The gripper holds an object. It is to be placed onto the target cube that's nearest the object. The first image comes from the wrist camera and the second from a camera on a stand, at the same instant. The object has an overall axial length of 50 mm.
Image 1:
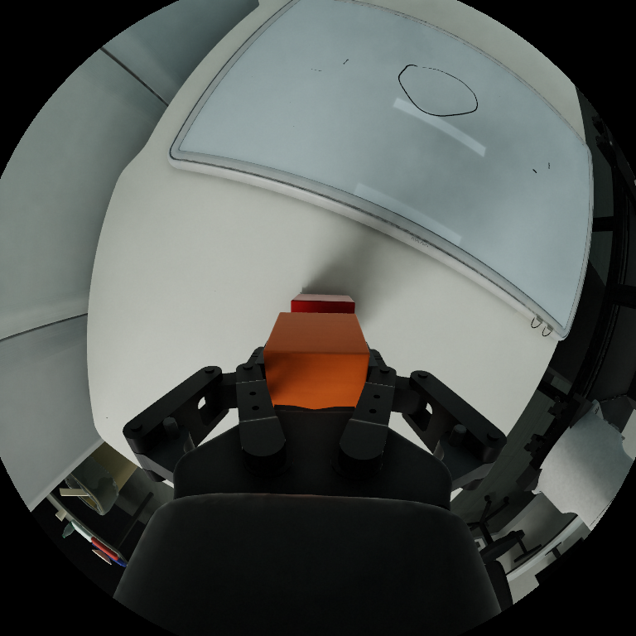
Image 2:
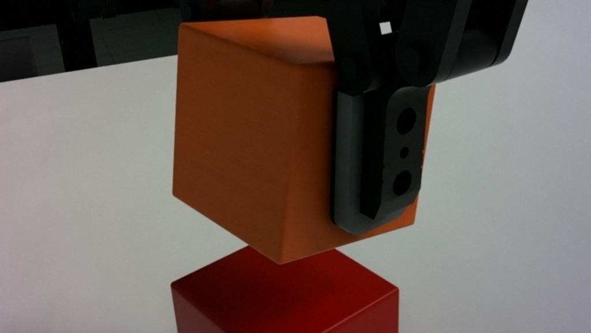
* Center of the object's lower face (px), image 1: [317, 346]
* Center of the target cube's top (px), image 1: [321, 332]
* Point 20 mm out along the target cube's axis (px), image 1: [321, 339]
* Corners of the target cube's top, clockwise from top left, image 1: [290, 300], [355, 302], [351, 362], [290, 360]
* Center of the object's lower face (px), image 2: [292, 211]
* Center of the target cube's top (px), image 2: [283, 284]
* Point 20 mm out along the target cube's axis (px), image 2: [279, 228]
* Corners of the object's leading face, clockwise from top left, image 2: [170, 196], [301, 169], [416, 226], [278, 267]
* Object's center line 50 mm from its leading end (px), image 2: [308, 36]
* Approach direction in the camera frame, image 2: [0.05, 0.88, 0.48]
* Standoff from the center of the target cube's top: 26 mm
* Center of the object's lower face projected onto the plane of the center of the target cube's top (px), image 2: [296, 284]
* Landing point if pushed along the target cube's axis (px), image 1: [318, 335]
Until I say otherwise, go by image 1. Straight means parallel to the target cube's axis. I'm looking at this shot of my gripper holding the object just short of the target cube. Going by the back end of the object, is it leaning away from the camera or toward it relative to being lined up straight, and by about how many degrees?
Away from the camera, 11.3°
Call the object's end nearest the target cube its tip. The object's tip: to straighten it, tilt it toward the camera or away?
Away, by 11.3°.
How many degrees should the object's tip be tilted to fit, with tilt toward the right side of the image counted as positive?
2.1°
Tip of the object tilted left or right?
Left
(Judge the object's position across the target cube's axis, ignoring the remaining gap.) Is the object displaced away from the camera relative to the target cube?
Yes
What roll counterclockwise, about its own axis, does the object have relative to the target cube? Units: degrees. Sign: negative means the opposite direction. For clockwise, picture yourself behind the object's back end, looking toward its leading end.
0.5
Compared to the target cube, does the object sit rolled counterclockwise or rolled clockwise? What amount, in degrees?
Counterclockwise, 0.5°
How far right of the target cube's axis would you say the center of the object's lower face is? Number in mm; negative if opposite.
-3
